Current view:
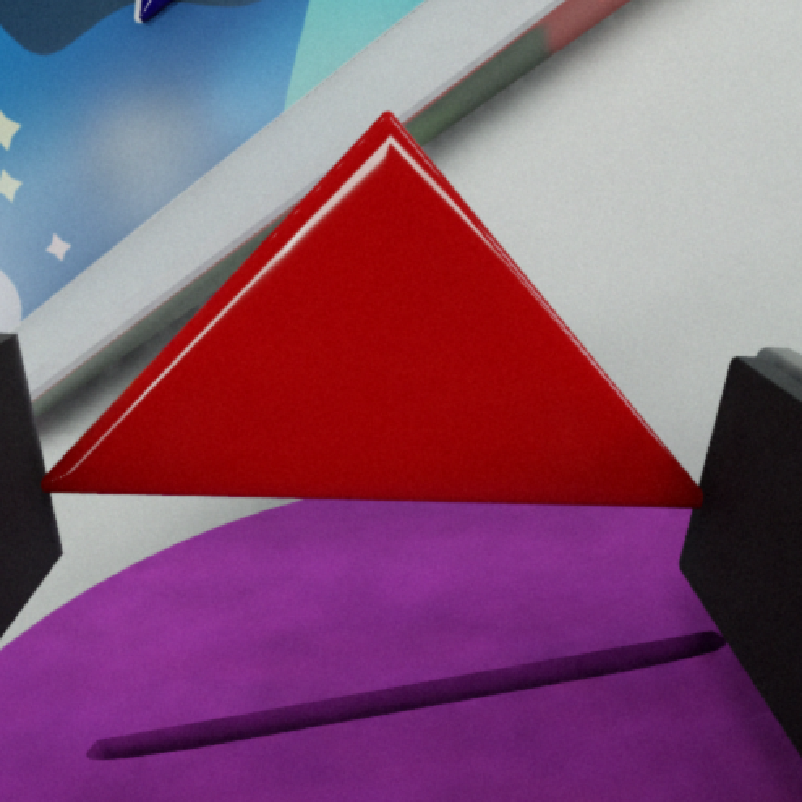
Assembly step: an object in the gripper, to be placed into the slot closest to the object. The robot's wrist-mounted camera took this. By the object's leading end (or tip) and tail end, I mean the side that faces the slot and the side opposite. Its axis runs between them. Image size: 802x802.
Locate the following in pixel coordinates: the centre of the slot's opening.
(406, 697)

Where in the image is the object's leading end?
(378, 500)

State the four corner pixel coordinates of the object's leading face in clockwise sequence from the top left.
(40, 495), (49, 489), (698, 505), (707, 511)

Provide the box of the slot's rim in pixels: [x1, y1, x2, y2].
[85, 635, 720, 757]

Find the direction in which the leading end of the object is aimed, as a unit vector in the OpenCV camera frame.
[-0.03, 0.94, 0.35]

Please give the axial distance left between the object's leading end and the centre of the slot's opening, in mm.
24.5 mm

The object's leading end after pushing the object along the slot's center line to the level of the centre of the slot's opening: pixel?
(406, 659)

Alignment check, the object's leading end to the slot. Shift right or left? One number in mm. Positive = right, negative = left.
-1.0

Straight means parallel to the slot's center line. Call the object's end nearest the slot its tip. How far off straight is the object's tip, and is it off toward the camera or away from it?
9°, toward the camera

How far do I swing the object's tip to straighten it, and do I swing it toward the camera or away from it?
9°, away from the camera

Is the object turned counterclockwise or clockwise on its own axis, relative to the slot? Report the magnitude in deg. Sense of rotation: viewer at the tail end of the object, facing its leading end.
Clockwise, 3 deg

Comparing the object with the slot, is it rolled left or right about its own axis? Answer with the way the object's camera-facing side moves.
Left

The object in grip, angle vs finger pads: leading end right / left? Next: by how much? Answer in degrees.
0 deg

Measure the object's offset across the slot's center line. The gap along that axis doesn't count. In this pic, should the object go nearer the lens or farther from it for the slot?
Nearer

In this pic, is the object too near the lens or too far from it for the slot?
Too far
